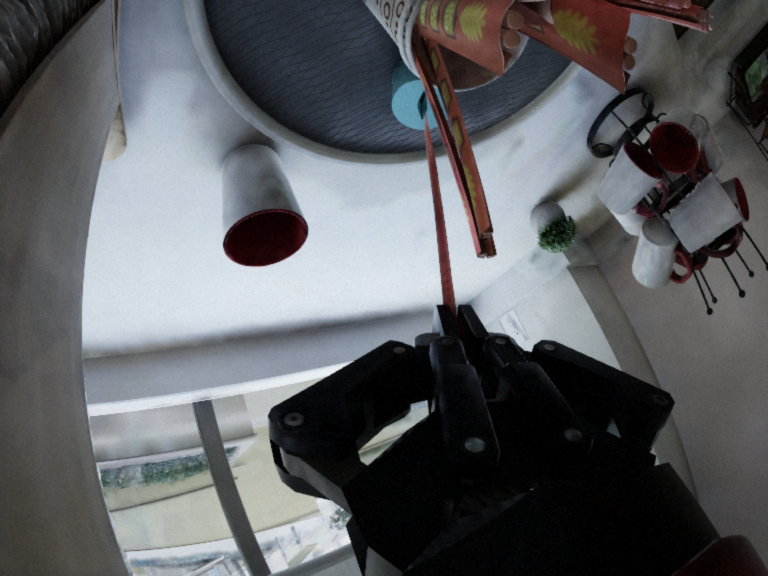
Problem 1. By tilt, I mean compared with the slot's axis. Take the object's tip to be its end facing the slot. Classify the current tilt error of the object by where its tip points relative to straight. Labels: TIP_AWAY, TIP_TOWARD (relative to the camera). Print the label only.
TIP_AWAY
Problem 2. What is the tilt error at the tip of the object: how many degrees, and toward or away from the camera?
3° away from the camera
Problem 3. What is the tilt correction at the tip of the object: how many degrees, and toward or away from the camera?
3° toward the camera
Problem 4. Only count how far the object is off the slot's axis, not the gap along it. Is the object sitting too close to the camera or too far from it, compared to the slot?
Too far
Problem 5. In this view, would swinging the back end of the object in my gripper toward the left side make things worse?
No
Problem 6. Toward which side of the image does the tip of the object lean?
Left
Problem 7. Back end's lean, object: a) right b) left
a
